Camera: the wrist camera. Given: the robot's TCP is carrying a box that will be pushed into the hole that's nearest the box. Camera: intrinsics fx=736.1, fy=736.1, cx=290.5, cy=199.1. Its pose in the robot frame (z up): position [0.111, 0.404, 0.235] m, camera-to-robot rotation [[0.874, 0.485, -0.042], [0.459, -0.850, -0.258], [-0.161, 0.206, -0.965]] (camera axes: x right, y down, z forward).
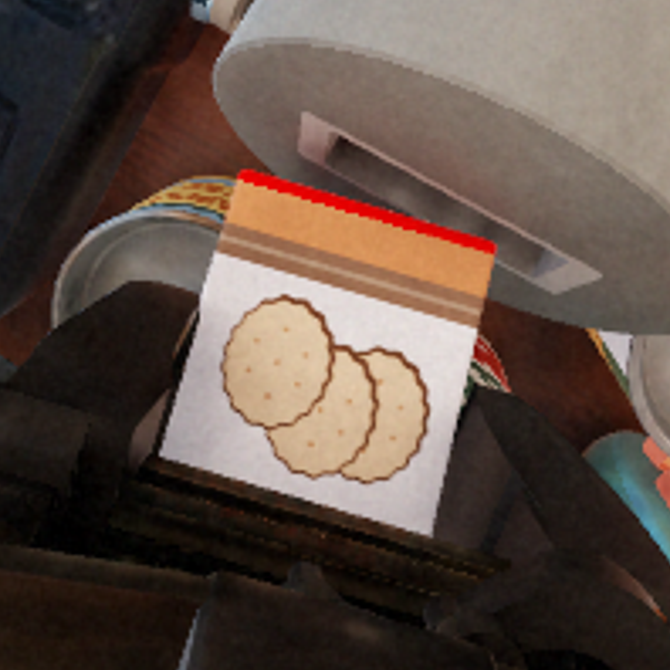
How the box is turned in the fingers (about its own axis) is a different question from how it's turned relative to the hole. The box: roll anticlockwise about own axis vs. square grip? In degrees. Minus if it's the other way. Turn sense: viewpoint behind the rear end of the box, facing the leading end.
2

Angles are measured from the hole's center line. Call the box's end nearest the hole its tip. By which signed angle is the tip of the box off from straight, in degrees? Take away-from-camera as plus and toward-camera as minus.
-3°

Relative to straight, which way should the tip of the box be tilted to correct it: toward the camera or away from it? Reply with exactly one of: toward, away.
away

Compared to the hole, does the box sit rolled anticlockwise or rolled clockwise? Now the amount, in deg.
0°

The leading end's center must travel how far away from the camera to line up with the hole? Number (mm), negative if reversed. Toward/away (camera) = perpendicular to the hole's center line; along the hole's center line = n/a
0

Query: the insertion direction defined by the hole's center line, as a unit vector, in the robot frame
[0.00, 0.88, -0.48]

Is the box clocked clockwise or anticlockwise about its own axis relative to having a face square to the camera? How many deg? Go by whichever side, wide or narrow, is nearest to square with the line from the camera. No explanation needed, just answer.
6° clockwise

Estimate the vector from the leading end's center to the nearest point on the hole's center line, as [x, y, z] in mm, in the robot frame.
[11.7, 0.4, 0.7]

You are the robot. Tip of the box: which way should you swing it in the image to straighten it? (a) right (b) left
a

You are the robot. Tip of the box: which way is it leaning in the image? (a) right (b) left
b
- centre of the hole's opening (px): [437, 209]
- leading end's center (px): [365, 214]
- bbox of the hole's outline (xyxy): [318, 130, 576, 278]
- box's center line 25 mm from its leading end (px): [330, 342]
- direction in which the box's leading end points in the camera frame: [0.28, -0.94, 0.21]
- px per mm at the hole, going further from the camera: 1.7
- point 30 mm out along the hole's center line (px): [366, 349]
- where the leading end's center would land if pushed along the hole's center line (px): [383, 180]
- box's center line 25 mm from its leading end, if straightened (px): [302, 330]
